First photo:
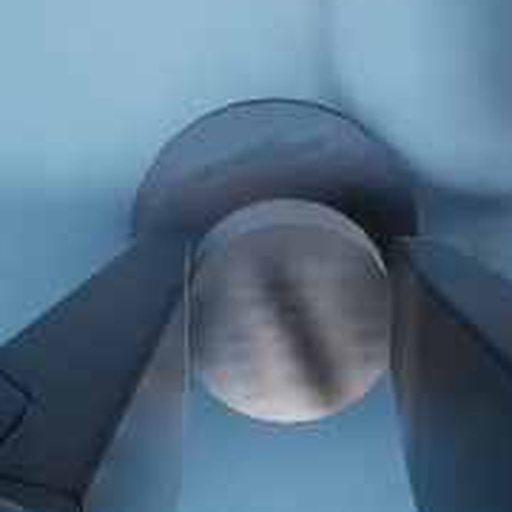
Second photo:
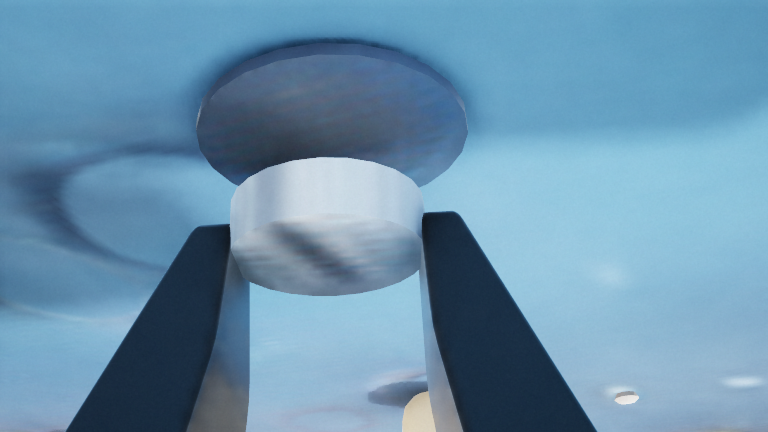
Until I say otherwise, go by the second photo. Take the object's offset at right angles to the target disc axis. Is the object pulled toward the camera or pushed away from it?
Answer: pulled

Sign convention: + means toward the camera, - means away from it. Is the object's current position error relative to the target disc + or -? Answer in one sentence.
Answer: The error is +.

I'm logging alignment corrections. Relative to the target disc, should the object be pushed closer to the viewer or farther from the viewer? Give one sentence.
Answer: It should be pushed farther from the viewer.

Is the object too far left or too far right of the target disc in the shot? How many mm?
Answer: Left, 0.7 mm

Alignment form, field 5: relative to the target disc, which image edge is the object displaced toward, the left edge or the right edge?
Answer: Left edge

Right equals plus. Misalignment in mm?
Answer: -0.7 mm
